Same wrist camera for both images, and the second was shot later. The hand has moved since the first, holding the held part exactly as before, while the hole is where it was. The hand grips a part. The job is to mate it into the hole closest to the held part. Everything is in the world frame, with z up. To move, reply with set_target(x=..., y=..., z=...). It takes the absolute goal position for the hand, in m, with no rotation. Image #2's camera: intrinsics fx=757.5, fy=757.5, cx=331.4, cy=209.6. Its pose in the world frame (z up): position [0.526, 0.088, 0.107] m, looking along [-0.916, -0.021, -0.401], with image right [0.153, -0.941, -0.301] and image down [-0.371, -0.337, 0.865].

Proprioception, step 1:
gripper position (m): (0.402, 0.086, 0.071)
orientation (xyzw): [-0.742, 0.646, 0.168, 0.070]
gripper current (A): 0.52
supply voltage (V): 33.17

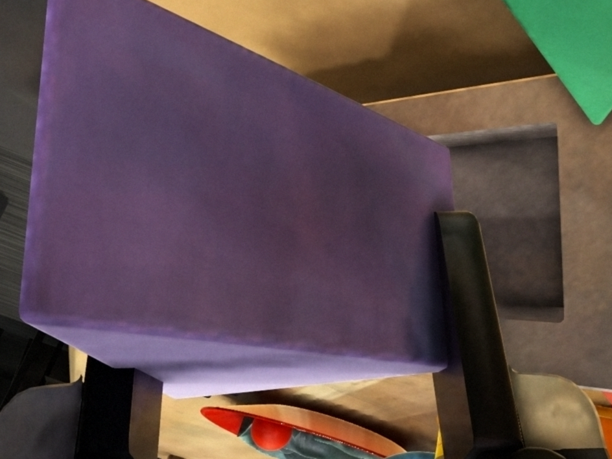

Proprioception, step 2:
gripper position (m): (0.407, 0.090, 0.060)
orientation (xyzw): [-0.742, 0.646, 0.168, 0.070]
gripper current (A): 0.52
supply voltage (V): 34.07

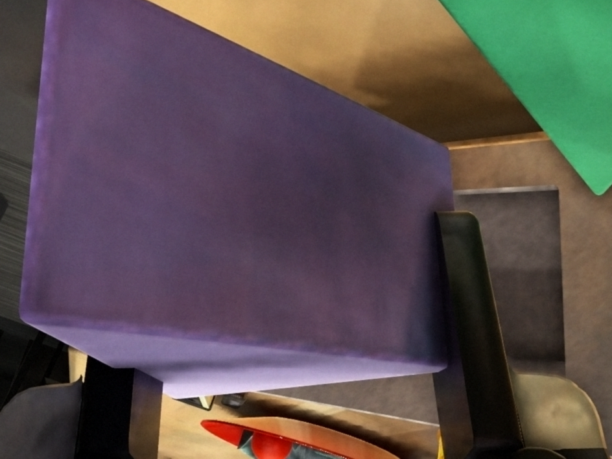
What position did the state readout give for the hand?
(0.407, 0.090, 0.060)
